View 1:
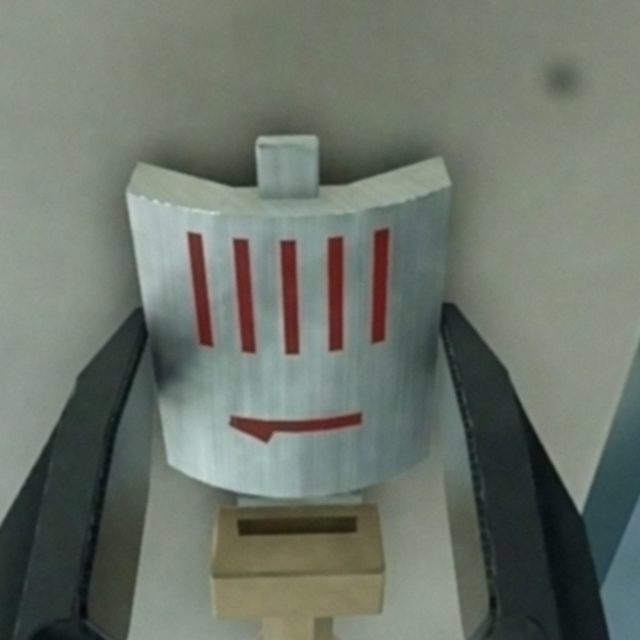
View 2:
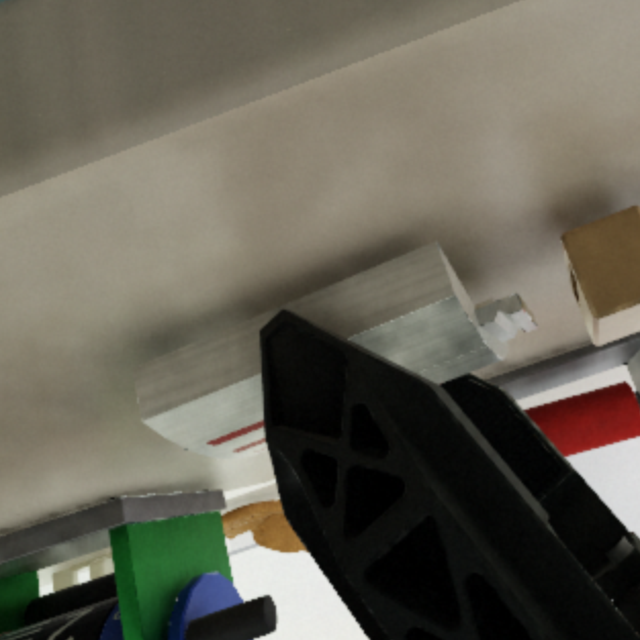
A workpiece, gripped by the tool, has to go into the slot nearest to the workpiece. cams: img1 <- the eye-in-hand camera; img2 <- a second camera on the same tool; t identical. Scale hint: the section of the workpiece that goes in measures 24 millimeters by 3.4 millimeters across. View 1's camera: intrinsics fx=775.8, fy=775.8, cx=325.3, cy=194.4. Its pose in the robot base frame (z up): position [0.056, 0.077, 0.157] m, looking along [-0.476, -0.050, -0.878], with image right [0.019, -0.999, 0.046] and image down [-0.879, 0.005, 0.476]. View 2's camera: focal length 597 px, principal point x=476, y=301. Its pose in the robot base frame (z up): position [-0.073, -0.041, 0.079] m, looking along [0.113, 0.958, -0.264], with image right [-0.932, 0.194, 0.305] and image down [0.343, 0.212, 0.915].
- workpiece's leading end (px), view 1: x=300, y=498
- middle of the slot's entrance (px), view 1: x=297, y=525
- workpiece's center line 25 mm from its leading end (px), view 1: x=296, y=404
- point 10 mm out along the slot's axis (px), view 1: x=297, y=491
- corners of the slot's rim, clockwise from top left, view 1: x=238, y=519, x=355, y=516, x=357, y=532, x=237, y=535
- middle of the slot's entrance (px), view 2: x=574, y=285
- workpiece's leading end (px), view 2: x=528, y=311
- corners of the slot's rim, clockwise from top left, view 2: x=568, y=260, x=575, y=279, x=579, y=307, x=573, y=290
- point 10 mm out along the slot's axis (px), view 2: x=527, y=303
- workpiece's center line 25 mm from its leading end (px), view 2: x=414, y=356
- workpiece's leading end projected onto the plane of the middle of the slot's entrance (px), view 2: x=577, y=294
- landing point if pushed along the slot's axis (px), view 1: x=300, y=533

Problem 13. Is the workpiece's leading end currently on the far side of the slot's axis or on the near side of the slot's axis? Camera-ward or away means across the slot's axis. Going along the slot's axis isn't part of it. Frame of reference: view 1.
near side

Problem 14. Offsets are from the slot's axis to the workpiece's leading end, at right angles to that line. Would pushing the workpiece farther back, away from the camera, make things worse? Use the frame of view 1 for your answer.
No

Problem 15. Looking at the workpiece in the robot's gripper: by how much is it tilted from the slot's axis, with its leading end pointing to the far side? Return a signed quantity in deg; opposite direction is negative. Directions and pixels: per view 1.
1

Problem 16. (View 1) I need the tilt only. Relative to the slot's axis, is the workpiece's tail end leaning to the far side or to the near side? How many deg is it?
1° to the near side

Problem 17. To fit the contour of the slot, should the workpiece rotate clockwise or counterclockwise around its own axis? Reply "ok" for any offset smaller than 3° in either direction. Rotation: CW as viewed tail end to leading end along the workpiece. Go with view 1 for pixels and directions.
ok

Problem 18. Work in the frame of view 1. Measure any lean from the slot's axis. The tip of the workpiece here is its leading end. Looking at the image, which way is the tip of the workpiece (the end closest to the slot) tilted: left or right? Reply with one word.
right

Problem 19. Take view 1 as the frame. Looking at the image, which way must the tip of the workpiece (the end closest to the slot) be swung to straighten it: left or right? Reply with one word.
left
